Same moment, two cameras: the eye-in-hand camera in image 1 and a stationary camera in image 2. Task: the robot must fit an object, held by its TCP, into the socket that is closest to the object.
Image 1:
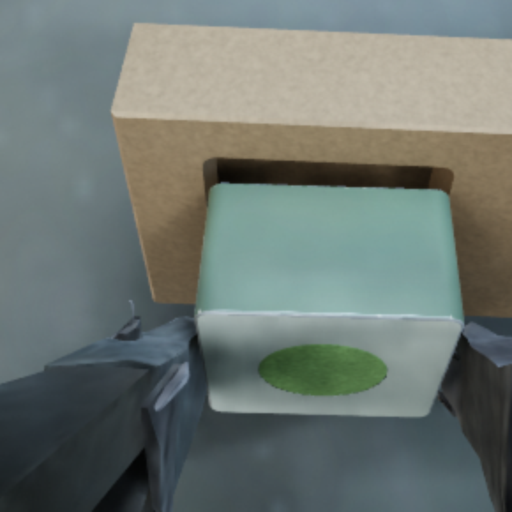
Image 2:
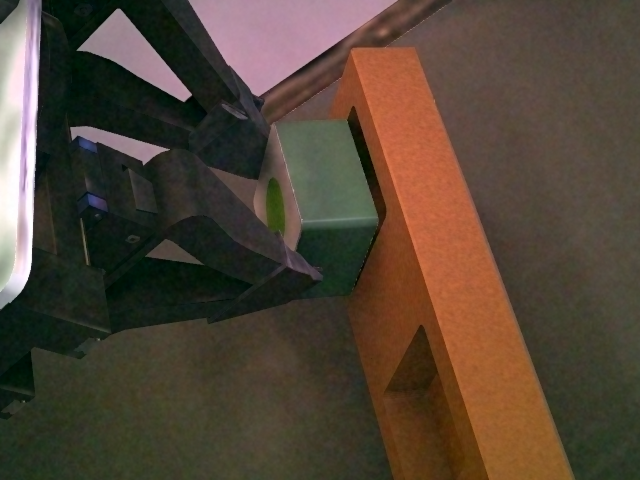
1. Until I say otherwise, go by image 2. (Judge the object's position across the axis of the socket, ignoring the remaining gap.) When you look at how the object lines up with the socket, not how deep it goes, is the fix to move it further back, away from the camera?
No
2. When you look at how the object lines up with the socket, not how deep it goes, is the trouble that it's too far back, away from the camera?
Yes
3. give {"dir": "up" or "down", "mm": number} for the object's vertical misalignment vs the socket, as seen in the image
{"dir": "down", "mm": 2.5}
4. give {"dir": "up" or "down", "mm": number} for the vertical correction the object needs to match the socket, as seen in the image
{"dir": "up", "mm": 2.5}
